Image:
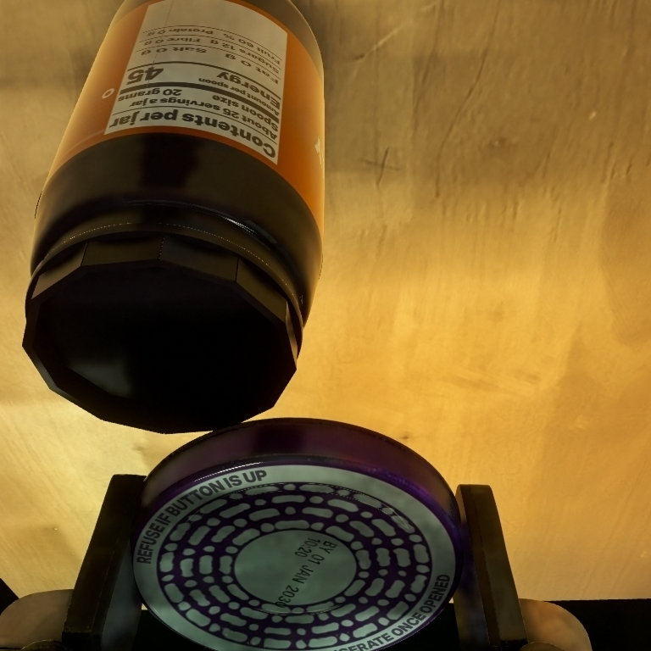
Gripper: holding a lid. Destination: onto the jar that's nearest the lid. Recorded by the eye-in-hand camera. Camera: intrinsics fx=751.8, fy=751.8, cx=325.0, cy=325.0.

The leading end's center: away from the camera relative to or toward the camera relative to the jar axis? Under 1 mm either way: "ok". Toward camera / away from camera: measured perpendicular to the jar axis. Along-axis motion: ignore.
away
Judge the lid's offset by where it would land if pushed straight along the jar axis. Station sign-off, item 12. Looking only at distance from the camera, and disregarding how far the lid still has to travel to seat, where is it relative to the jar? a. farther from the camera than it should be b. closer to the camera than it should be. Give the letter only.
a
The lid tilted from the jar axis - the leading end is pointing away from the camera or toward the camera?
away
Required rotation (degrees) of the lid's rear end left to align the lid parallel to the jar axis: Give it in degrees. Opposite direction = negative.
-1
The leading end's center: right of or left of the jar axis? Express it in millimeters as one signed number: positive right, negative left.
32.2
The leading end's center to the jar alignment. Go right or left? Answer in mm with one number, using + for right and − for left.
-32.2
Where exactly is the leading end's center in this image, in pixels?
(296, 535)
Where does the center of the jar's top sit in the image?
(161, 358)
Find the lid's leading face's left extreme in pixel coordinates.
(130, 520)
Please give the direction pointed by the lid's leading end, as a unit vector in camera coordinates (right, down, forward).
[-0.01, -0.59, 0.81]
